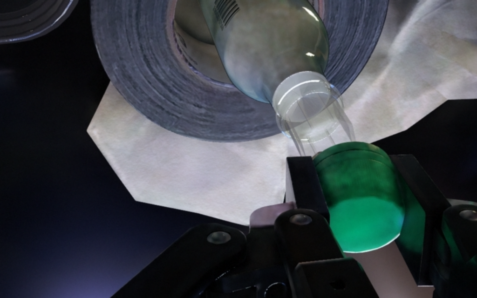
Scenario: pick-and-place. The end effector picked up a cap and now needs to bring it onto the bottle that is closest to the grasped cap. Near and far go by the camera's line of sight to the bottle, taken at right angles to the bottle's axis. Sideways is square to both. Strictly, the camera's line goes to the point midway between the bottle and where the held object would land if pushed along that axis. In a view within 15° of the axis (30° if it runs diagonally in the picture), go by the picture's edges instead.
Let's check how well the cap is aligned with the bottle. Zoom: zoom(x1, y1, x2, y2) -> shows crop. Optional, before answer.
zoom(190, 40, 400, 250)
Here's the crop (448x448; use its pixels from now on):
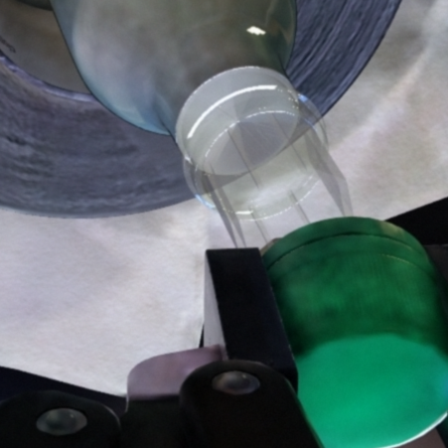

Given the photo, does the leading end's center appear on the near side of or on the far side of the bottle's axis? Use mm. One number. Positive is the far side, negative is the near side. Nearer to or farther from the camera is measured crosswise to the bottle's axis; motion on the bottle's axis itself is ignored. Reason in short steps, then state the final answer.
Leading end at (339, 283), bottle at (292, 220)
Gap along the axis ≈ 24.6 mm
Pushed straight on, it lands at (281, 182)
Its miss has a component of 38.8 px to the near side
Scale that way ≈ 4.67 px/mm
Offset = 38.8 / 4.67 = 8.3 mm
=> -8.3

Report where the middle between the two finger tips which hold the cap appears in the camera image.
(335, 308)

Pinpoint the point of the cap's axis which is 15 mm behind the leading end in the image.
(356, 363)

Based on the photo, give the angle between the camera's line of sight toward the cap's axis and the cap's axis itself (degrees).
46

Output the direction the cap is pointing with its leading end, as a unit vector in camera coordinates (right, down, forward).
[-0.01, -0.67, 0.74]

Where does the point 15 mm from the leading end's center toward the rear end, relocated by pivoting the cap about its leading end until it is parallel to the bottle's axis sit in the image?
(381, 356)
